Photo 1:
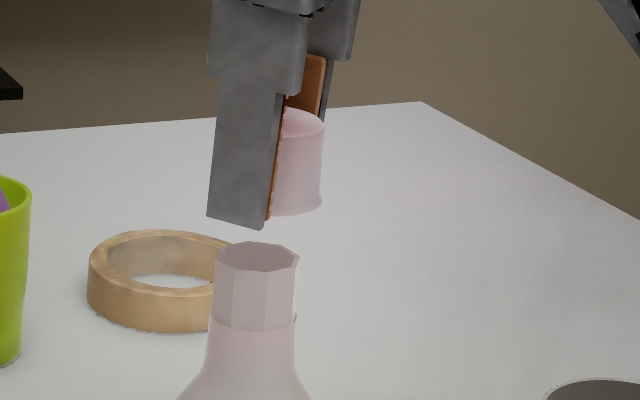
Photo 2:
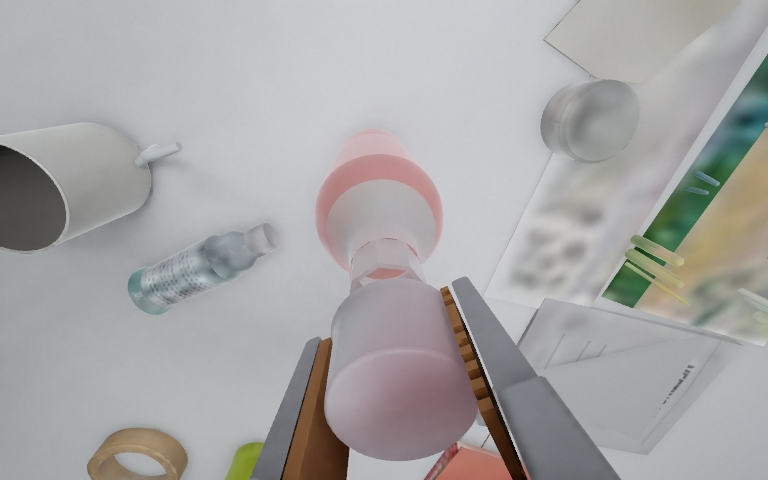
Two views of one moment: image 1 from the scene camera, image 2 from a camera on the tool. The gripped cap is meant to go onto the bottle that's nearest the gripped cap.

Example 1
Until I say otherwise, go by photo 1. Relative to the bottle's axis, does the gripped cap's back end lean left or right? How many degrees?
0.0°

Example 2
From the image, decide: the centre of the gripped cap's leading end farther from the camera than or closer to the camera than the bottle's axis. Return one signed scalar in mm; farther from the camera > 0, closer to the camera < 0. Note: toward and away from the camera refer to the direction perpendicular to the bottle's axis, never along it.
-1.8

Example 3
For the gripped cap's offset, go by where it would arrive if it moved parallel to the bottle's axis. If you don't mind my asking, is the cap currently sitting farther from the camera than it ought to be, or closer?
closer

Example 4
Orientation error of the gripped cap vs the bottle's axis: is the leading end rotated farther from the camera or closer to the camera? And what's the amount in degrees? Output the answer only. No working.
closer, 0.8°

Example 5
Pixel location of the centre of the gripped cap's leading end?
(265, 196)

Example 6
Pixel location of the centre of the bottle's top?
(257, 257)

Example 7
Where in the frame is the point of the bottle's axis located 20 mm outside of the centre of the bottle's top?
(262, 190)

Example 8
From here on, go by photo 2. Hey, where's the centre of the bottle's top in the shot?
(388, 298)

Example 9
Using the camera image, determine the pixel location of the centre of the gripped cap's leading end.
(395, 334)

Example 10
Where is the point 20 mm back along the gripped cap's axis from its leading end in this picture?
(402, 401)

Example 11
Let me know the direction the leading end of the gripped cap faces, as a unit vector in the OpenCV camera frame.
[-0.03, -0.40, 0.92]

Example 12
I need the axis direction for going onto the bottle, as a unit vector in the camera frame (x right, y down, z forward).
[-0.04, -0.39, 0.92]

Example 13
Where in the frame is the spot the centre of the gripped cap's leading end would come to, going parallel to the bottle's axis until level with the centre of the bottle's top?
(390, 293)

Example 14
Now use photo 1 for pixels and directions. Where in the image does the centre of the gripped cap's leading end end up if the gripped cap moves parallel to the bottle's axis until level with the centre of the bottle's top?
(260, 259)
